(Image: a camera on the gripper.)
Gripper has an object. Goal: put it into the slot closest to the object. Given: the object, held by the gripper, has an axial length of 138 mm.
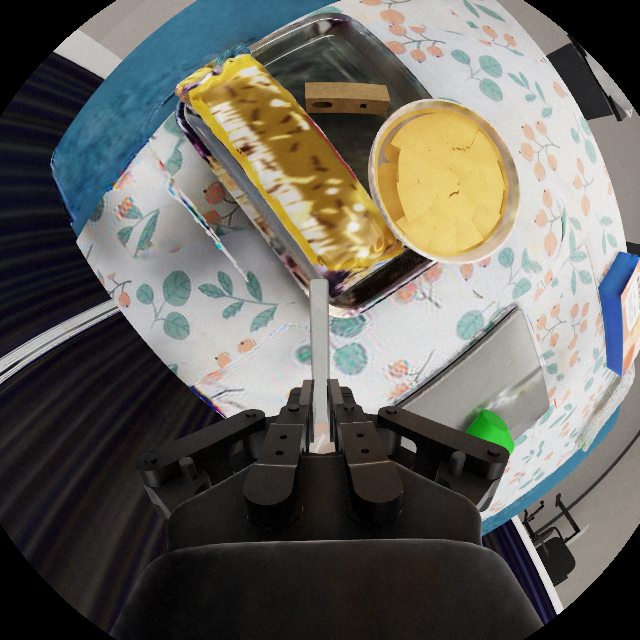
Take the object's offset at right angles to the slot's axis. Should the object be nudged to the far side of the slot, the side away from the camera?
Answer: No
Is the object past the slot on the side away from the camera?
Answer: Yes
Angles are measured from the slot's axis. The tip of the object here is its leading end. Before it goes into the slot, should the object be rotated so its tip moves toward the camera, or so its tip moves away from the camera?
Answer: It should be rotated so its tip moves toward the camera.
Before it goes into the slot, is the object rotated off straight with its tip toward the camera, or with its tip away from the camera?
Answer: It's rotated with its tip away from the camera.
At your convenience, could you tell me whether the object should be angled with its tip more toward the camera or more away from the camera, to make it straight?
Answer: Toward
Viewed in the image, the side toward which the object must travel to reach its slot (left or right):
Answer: Right
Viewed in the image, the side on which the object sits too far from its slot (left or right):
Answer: Left
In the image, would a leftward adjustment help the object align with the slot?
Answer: No
